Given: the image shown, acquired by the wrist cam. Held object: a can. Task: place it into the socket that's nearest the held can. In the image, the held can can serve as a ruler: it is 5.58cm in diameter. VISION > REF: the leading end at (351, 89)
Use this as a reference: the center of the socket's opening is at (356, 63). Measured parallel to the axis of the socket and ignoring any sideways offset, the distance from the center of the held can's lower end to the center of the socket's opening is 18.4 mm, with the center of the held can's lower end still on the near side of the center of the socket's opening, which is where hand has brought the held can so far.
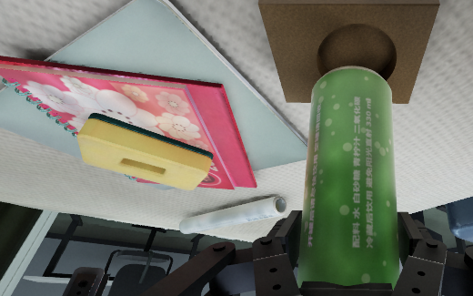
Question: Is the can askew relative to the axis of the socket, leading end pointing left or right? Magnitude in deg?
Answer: Right, 0.7 deg
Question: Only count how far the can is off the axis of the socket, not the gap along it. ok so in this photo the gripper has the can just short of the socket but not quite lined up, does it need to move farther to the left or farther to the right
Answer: farther to the right
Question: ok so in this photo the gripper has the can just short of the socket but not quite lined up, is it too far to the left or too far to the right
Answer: too far to the left
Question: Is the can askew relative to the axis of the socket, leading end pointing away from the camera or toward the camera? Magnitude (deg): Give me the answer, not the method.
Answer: Toward, 8.9 deg
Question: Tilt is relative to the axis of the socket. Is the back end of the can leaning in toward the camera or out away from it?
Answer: away
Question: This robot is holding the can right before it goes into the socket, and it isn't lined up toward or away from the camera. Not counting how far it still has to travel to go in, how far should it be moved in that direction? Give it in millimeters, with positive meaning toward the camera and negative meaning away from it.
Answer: +7.7 mm
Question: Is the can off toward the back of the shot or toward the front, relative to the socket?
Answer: Toward the back
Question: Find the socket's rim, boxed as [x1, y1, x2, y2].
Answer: [316, 23, 396, 92]
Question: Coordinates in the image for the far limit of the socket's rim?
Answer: (356, 92)
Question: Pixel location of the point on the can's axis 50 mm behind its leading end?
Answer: (350, 154)
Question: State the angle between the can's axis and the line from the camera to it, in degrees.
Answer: 52.6 deg
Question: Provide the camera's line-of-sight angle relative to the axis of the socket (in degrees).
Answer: 38.3 deg
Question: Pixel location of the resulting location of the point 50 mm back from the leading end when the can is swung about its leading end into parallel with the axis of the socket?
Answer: (351, 148)
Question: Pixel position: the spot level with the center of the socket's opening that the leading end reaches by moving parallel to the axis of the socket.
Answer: (351, 71)
